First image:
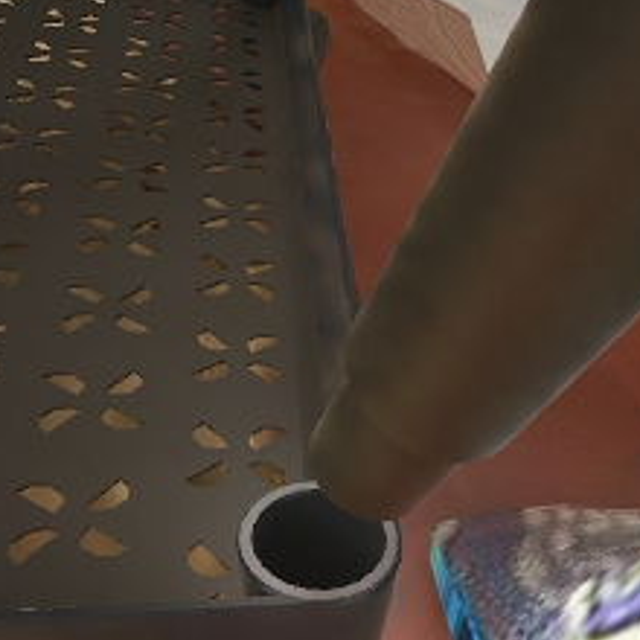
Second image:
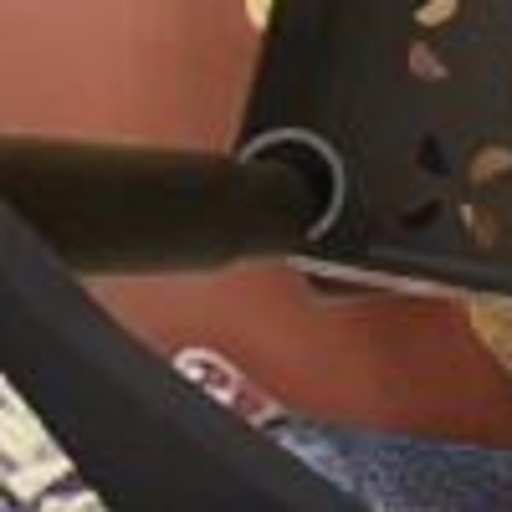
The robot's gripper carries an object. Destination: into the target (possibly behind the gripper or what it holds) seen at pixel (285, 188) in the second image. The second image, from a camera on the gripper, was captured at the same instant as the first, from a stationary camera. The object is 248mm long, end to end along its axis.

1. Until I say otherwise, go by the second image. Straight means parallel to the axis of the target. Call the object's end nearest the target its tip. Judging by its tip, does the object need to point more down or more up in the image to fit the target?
down

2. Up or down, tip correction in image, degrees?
Down 6.6°

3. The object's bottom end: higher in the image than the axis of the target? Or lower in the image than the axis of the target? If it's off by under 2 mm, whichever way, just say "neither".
Lower

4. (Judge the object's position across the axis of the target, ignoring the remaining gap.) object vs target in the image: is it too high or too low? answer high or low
low

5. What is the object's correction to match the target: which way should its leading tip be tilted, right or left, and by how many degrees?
Left, 21.3 degrees
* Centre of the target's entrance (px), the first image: [320, 537]
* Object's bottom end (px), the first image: [370, 464]
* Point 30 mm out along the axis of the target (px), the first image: [335, 305]
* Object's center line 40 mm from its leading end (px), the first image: [580, 191]
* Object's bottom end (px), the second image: [274, 212]
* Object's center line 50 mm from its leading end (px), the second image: [23, 206]
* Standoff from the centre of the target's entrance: 10 mm
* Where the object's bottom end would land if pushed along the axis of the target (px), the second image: [288, 223]
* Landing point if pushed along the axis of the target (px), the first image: [363, 524]
